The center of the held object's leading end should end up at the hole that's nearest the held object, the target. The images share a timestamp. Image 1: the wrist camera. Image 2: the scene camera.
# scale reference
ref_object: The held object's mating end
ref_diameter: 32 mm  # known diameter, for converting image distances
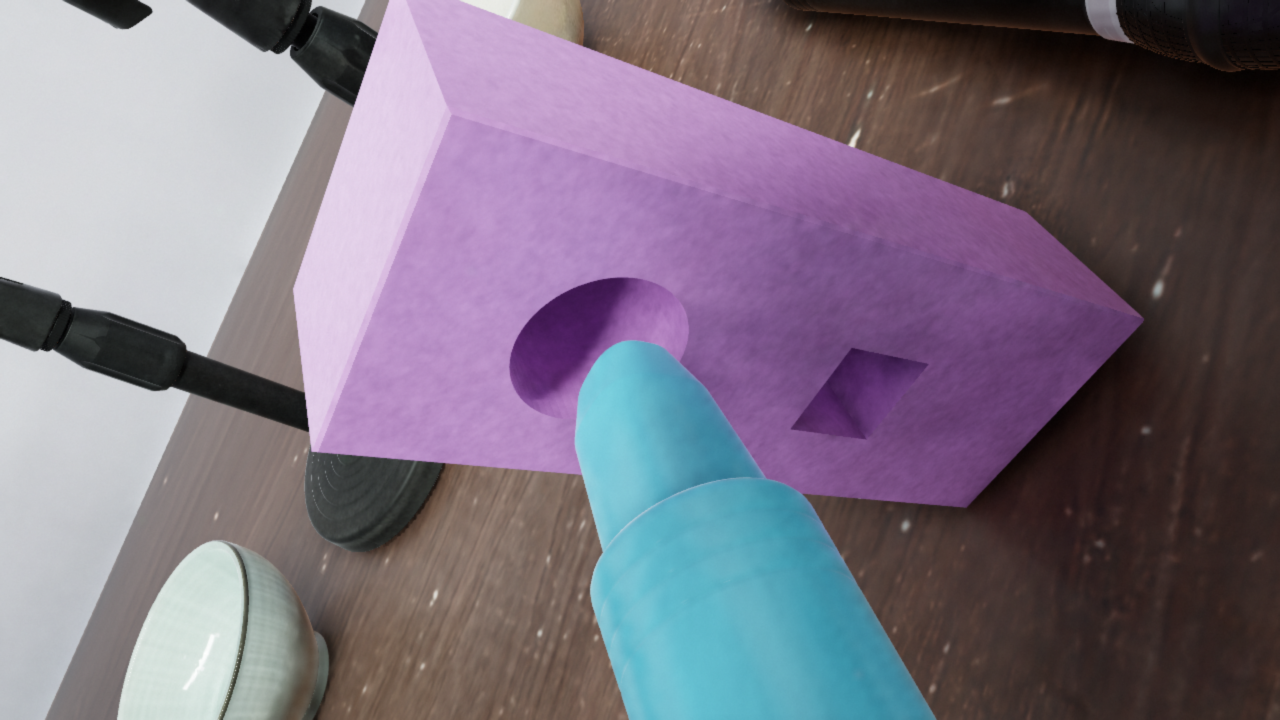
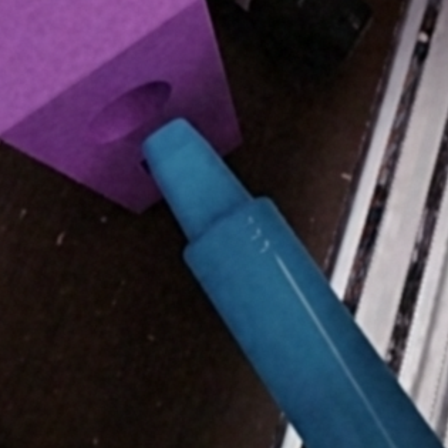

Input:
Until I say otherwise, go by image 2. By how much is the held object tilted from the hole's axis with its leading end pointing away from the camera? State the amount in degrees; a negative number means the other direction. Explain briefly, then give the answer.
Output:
If it were straight, the held object would be seen about 73° from end-on
It's seen about 71° from end-on
Its rear end leans 73 - 71 = 2° closer to the camera, so its leading end points farther from the camera
=> +2

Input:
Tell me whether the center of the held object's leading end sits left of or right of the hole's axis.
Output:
right

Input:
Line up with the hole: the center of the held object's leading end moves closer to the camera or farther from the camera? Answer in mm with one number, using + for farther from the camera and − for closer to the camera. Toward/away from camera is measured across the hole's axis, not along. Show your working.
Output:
Image 2: leading end at [163, 133], hole at [129, 113]
Image 1: leading end at [623, 377], hole at [601, 352]
Let g be the gap along the axis, d the offset away from image 2's camera, and s the offset to the right in image 2
s ≈ 5.4 mm
In image 2 it looks 11.0 mm out along the axis: 0.94 g + 0.35 d = 11.0
In image 1 it looks 1.6 mm across the axis (right is positive): 0.7 d + 0.72 s = 1.6
Solving: g = 12.9 mm, d = -3.3 mm
=> +3.3
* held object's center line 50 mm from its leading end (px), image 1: [742, 648]
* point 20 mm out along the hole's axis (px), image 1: [638, 434]
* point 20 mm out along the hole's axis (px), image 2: [162, 163]
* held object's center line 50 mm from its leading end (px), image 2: [251, 265]
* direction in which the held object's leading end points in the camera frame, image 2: [-0.55, -0.81, 0.18]
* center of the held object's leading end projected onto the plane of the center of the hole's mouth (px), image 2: [141, 101]
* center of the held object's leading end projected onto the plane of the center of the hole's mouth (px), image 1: [599, 325]

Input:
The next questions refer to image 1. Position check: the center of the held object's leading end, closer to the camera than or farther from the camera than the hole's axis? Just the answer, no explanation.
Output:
closer

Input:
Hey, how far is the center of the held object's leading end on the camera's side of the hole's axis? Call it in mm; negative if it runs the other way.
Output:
+6.2
